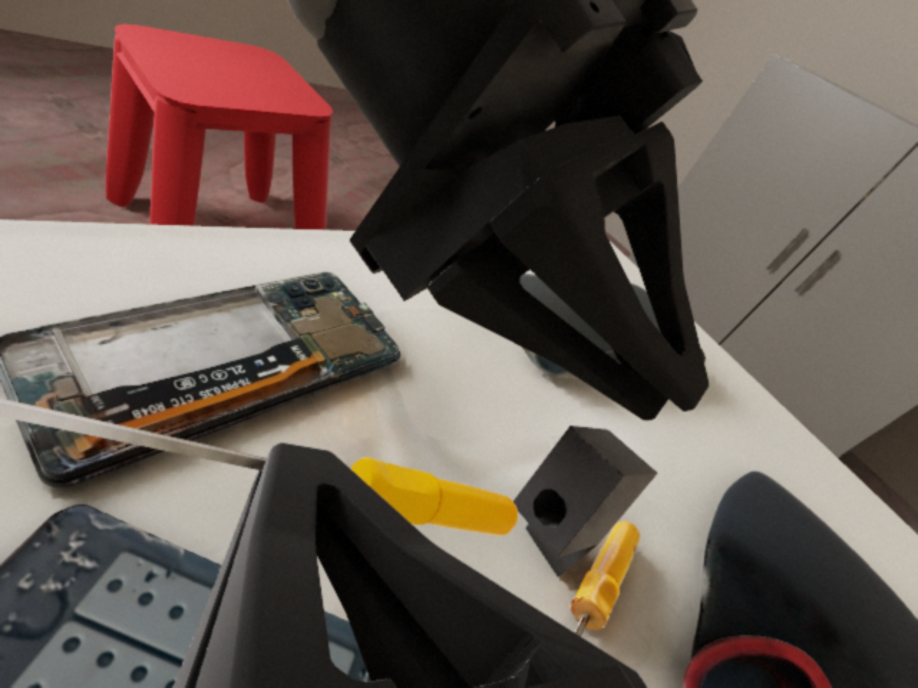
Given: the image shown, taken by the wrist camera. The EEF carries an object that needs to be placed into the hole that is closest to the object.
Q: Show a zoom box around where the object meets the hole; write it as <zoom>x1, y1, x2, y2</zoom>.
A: <zoom>430, 380, 700, 650</zoom>
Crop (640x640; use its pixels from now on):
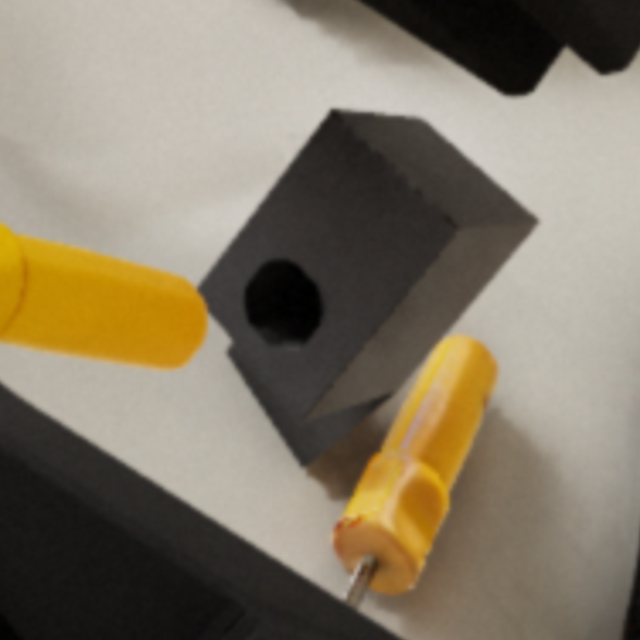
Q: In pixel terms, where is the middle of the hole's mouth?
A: (282,304)
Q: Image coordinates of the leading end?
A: (182,325)
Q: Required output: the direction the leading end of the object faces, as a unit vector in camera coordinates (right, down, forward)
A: [0.74, 0.35, 0.57]
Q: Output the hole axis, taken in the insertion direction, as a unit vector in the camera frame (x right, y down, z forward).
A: [0.63, 0.17, 0.76]
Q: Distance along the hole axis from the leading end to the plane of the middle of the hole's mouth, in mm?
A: 30.7 mm
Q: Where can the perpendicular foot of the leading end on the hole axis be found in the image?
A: (162,324)
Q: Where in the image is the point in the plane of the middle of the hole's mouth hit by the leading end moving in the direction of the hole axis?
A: (300,305)
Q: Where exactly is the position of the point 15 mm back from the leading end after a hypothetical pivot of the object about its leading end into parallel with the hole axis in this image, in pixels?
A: (109,337)
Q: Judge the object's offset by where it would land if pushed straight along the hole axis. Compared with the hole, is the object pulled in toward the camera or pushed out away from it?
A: Pulled in
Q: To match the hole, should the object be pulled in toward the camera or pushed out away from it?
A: Pushed out
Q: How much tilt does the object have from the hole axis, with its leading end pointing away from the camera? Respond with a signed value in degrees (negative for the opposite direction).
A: -8
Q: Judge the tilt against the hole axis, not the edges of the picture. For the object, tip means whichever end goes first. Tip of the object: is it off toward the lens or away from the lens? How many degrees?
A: Toward the lens, 8°
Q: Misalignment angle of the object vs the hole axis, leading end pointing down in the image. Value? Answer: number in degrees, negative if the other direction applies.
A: 14
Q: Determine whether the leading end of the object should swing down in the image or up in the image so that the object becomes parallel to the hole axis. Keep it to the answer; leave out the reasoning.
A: up
